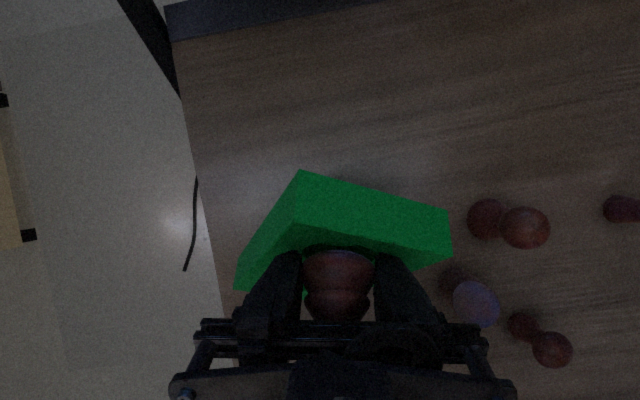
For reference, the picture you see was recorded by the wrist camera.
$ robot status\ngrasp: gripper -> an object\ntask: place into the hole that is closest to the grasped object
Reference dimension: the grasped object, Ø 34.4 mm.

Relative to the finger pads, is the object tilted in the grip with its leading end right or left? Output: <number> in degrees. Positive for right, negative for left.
1.4

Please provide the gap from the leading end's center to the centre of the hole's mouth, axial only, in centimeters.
0.6 cm

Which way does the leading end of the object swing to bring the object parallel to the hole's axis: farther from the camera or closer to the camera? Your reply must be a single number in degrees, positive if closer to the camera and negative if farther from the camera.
6.1

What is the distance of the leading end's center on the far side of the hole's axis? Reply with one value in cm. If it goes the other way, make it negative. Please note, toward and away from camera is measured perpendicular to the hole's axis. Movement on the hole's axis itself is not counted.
-0.8

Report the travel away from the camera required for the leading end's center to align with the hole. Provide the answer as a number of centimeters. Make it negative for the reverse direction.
0.8

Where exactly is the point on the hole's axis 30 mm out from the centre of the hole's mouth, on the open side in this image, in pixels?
(336, 319)

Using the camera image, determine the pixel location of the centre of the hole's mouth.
(338, 255)

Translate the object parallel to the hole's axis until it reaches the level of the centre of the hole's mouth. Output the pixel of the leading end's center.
(338, 249)

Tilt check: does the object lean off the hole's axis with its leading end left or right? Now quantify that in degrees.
left, 0.7 degrees

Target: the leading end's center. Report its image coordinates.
(337, 262)
